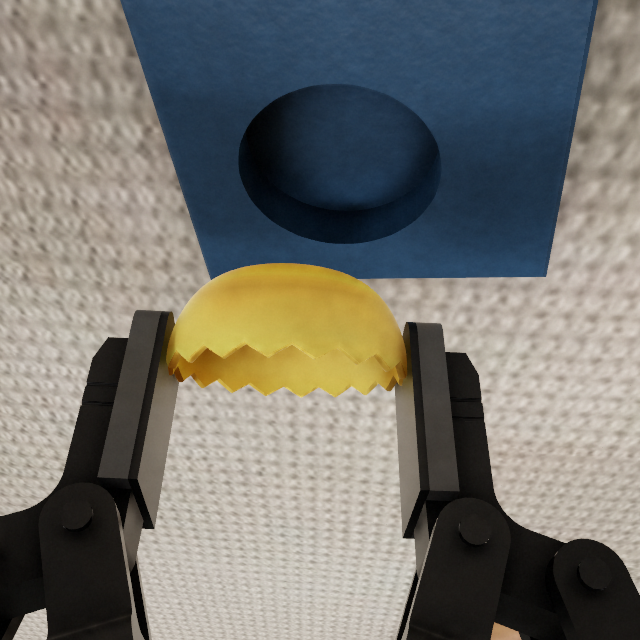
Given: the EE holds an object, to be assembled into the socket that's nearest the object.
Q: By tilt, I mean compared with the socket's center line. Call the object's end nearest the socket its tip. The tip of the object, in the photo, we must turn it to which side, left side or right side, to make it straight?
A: right
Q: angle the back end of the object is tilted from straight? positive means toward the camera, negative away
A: -24°
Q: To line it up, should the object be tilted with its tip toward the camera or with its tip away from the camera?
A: Tilt it 24° with its tip away from the camera.
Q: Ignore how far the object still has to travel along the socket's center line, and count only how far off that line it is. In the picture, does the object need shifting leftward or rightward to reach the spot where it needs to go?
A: It needs shifting rightward.
